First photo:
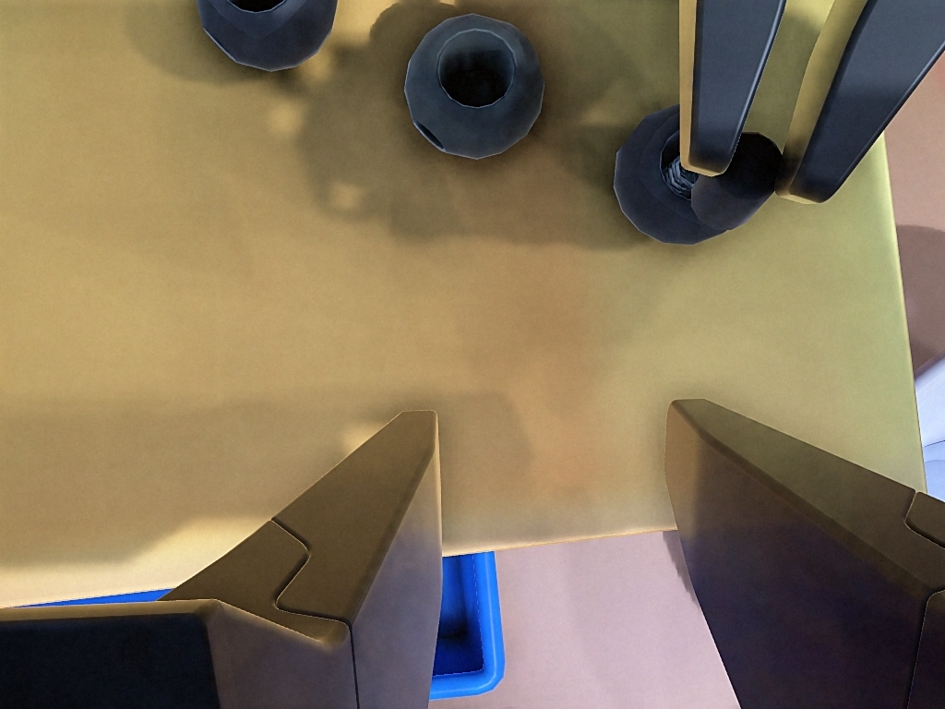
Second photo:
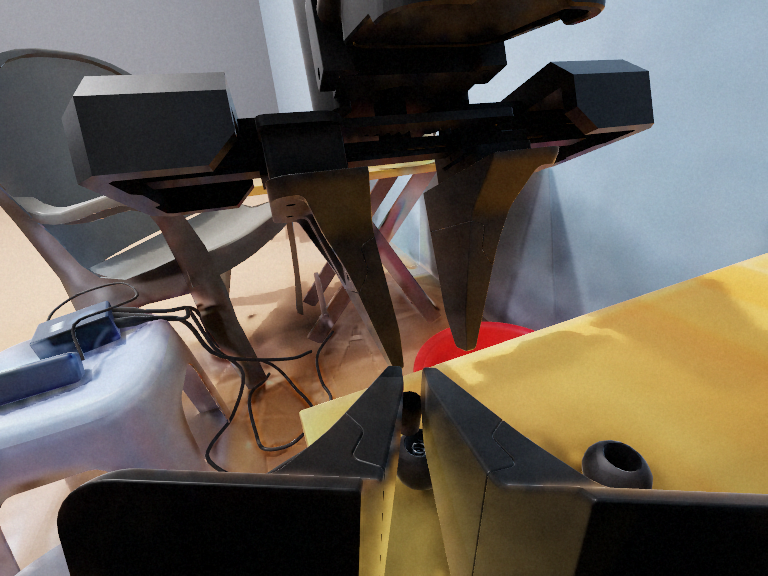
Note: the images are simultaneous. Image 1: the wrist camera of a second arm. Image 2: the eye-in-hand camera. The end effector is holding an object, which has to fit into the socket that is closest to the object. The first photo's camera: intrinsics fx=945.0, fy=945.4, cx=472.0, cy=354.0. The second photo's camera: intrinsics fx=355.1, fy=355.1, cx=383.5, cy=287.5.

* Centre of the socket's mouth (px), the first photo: x=698, y=162
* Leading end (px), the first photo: x=722, y=200
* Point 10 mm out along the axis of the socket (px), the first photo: x=722, y=142
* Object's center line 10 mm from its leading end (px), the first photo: x=743, y=172
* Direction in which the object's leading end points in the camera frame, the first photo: [0.03, 0.14, 0.99]
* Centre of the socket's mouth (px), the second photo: x=419, y=443
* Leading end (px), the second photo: x=407, y=426
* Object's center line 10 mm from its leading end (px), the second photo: x=409, y=405
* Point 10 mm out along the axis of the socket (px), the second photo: x=418, y=420
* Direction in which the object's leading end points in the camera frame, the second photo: [-0.03, 0.83, 0.55]
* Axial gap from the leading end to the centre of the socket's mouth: 2.7 mm
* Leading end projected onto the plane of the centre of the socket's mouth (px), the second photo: x=407, y=432
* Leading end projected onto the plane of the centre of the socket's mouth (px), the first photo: x=715, y=204
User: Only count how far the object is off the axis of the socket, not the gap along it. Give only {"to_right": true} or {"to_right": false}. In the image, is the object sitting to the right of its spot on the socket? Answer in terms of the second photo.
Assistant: {"to_right": false}
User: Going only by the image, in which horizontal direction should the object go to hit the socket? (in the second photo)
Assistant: Rightward
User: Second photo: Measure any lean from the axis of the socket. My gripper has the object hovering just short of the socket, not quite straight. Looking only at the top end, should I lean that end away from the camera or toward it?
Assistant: Away from the camera.
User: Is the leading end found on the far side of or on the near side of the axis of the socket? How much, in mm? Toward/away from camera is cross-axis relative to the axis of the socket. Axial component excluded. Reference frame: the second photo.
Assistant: 4.2 mm to the far side
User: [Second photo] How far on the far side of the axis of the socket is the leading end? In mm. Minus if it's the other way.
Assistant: 4.2
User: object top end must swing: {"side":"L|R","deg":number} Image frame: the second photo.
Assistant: {"side":"L","deg":5.7}
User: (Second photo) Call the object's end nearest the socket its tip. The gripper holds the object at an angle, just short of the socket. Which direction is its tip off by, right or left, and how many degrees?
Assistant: Left, 5.7 degrees
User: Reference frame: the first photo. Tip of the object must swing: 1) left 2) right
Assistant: 1
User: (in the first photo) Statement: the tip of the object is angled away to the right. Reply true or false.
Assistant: true
